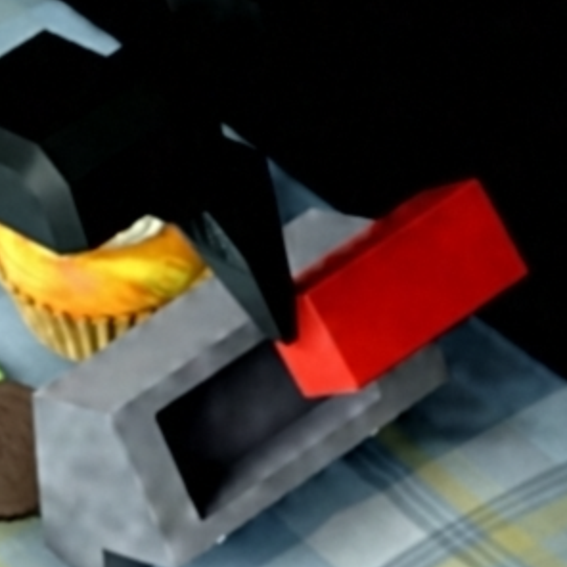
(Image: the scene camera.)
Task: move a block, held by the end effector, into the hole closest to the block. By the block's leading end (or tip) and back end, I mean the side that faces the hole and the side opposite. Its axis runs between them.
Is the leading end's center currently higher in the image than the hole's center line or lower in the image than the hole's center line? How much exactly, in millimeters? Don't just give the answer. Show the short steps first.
Leading end at (365, 292), hole at (269, 405)
Gap along the axis ≈ 23.8 mm
Pushed straight in, it lands at (312, 281)
Its miss has a component of 130.0 px up in the image
Scale that way ≈ 3.8 px/mm
Offset = 130.0 / 3.8 = 34.2 mm
Answer: 34.2 mm higher
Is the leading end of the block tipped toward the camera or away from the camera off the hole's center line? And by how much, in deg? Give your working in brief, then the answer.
Leading end at (365, 292)
20 mm back along its center line: (401, 286)
If it were straight, that would be at (410, 301)
The difference has a component of 11.1 px toward the camera
At about 3.15 px/mm, that's 11.1 / 3.15 = 3.5 mm
Its back end leans asin(3.5 / 20) = 10° that way, so its leading end points away from the camera
Answer: 10° away
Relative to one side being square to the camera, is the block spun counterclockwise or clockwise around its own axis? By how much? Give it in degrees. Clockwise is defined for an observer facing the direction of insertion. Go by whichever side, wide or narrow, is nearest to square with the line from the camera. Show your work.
Across its leading end, its midline runs from (338, 244) to (391, 339)
Square to the camera, that would run from (356, 237) to (373, 346)
So it's rolled about 22° counterclockwise
Answer: 22° counterclockwise
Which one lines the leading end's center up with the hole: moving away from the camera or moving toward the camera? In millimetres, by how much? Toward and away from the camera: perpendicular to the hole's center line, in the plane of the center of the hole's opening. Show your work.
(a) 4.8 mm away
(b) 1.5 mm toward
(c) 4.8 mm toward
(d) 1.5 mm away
Leading end at (365, 292), hole at (269, 405)
Gap along the axis ≈ 23.8 mm
Pushed straight in, it lands at (312, 281)
Its miss has a component of 15.0 px away from the camera
Scale that way ≈ 3.1 px/mm
Offset = 15.0 / 3.1 = 4.8 mm
Answer: c
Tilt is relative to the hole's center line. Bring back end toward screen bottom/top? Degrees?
Toward screen bottom, 9°
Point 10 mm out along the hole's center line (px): (291, 410)
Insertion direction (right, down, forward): [-0.53, -0.15, 0.84]
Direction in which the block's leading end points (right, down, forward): [-0.40, 0.03, 0.92]
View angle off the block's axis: 28°
